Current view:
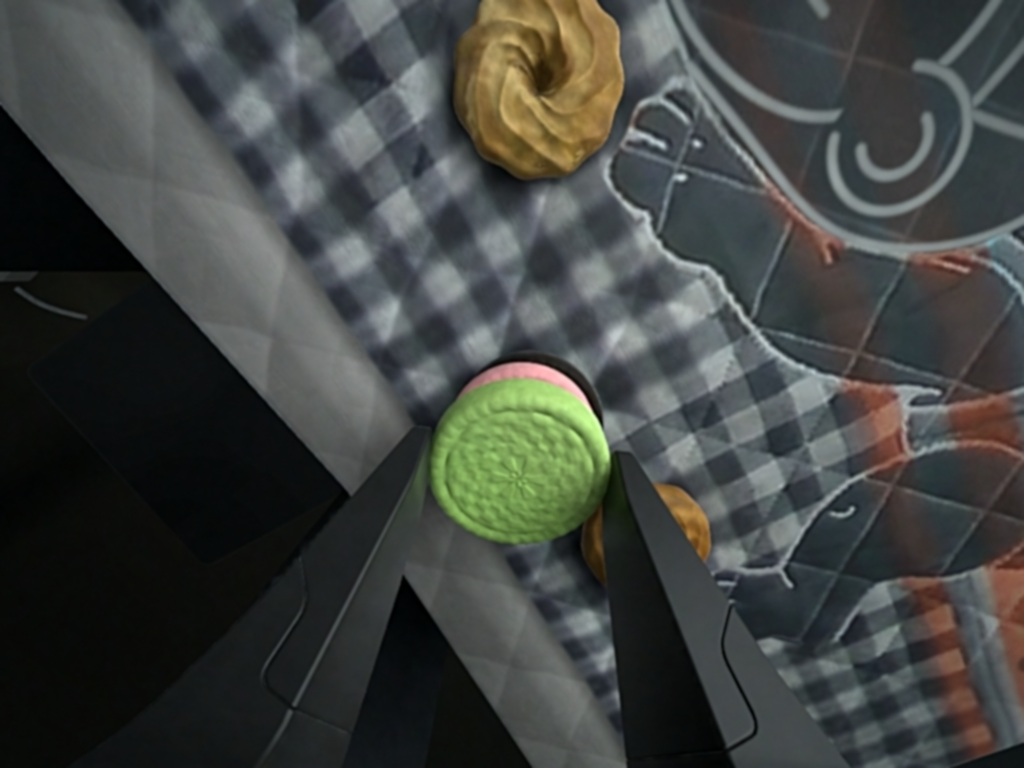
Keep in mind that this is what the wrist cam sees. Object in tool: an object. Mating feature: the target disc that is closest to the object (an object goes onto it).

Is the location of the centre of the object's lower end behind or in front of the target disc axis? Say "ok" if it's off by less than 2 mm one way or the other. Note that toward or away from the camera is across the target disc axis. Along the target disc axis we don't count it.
ok
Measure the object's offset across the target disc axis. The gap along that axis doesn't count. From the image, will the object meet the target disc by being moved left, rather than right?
No
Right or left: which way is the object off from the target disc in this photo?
It's off to the left.
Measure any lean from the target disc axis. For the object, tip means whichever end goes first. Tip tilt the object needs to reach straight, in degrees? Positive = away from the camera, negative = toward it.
+8°
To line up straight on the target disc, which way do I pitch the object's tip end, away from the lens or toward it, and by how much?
Away from the lens, 8°
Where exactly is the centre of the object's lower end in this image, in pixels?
(518, 453)
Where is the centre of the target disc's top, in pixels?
(521, 446)
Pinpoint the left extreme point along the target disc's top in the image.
(445, 446)
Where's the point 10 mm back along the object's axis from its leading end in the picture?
(518, 478)
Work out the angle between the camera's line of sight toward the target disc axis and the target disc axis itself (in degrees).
25
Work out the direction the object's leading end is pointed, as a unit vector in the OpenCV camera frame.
[0.02, -0.40, 0.91]
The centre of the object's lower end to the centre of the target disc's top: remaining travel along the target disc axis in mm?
3 mm
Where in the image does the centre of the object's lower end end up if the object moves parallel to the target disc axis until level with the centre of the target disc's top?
(518, 447)
